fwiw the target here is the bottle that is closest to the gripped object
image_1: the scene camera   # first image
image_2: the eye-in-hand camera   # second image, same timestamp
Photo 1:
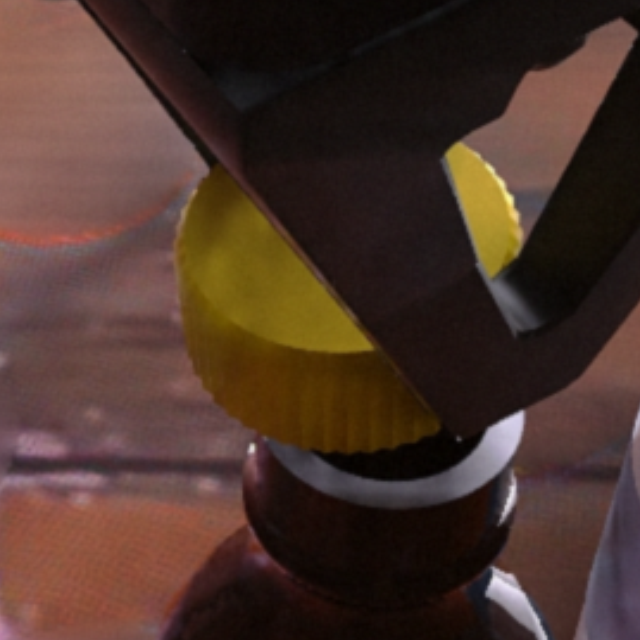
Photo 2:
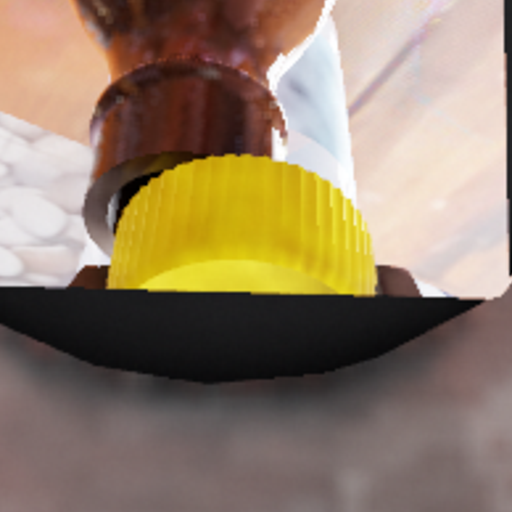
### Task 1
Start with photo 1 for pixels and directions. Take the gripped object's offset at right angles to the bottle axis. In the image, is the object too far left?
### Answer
Yes
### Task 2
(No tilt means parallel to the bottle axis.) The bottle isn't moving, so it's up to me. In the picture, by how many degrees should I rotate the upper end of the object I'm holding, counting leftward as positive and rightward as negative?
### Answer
-4°
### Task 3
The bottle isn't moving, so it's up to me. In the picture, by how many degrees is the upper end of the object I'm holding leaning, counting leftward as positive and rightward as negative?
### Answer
4°
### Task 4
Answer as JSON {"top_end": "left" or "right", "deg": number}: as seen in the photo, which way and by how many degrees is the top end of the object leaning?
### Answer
{"top_end": "left", "deg": 4}
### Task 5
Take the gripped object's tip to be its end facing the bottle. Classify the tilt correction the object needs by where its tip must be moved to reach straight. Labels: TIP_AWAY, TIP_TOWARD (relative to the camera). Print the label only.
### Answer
TIP_TOWARD
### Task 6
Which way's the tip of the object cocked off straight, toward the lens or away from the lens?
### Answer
Away
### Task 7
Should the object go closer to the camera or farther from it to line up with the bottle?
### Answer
Closer
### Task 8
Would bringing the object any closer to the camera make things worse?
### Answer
No
